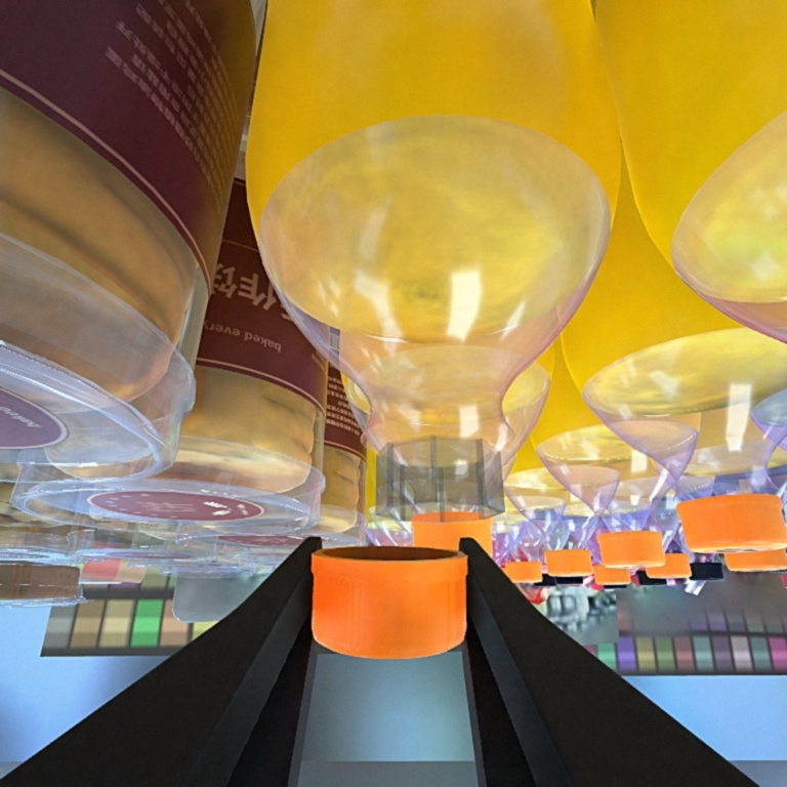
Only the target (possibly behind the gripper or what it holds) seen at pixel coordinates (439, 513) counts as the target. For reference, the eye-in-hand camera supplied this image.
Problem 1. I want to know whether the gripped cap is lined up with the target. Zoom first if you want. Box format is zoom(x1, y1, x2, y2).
zoom(90, 350, 520, 780)
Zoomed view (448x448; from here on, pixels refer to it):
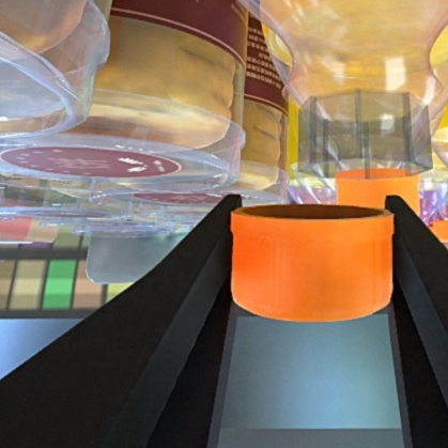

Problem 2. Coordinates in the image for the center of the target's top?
(364, 170)

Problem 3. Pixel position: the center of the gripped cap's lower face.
(312, 210)

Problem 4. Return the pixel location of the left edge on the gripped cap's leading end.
(232, 209)

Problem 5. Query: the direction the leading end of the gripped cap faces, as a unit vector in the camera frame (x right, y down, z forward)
[0.01, -0.98, 0.21]

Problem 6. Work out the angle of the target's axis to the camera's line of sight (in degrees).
81°

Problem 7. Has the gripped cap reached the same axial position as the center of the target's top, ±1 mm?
No

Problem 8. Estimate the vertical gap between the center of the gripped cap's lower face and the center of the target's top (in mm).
7.3 mm

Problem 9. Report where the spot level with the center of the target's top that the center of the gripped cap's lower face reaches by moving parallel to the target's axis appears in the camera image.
(312, 172)

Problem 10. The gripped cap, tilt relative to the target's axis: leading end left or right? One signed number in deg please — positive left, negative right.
-1

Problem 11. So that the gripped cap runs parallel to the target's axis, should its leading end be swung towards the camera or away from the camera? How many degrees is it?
Away, 11°

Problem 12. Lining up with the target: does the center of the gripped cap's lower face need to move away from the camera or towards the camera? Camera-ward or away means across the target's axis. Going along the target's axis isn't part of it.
Towards

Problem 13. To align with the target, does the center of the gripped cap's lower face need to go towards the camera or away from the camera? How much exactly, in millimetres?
Towards, 2.6 mm

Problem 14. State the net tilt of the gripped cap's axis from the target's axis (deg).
11°
